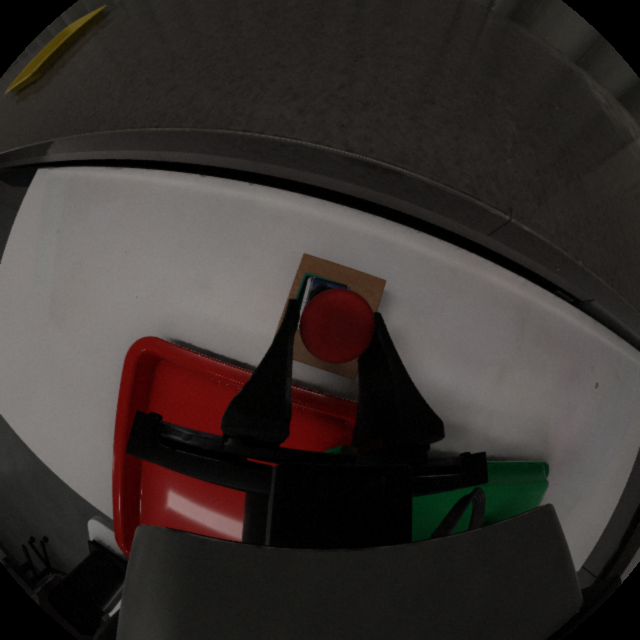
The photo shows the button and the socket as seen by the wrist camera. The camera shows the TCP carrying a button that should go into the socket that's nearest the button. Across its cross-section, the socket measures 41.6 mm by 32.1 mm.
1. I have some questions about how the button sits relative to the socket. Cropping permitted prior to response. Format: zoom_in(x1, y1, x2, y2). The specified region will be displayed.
zoom_in(230, 200, 390, 360)
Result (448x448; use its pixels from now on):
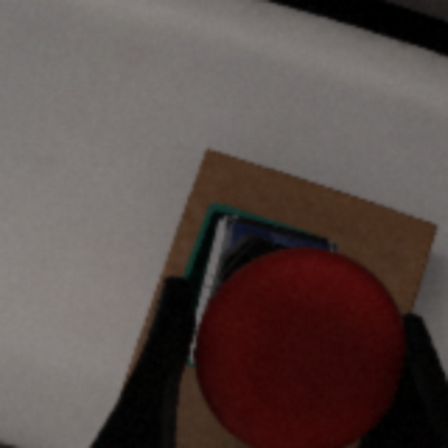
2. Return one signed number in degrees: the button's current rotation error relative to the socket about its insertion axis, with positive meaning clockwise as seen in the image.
-5
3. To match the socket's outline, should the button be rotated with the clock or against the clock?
with
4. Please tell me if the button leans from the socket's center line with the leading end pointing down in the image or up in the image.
up
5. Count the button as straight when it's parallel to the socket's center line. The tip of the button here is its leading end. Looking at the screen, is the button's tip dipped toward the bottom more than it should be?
No
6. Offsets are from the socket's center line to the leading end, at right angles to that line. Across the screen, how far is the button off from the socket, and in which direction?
3.6 mm to the right
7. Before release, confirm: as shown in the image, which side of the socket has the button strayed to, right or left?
Right
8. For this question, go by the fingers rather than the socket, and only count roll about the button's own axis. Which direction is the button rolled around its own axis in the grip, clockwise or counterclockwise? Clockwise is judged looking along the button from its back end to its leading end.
clockwise
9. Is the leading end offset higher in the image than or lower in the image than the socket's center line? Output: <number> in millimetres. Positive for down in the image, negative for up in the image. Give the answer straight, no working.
0.5
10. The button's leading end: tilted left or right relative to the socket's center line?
left
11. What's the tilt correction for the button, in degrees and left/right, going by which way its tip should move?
7° right
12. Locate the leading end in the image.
x=255, y=293
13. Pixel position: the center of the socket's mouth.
x=242, y=296
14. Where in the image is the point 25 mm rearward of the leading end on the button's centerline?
x=269, y=310
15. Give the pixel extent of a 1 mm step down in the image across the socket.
3.6
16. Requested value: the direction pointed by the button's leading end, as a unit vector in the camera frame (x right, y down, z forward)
[-0.12, -0.21, 0.97]
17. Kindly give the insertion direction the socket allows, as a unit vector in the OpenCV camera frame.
[0.00, 0.08, 1.00]
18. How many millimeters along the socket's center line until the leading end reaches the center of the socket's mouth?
Can't tell exactly from nearly end-on: probably 1 to 24 mm. A look from the side would help.
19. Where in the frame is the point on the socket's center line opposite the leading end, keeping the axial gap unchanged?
x=242, y=291
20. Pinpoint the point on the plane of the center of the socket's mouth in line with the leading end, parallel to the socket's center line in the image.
x=255, y=297
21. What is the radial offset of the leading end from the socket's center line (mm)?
3.6
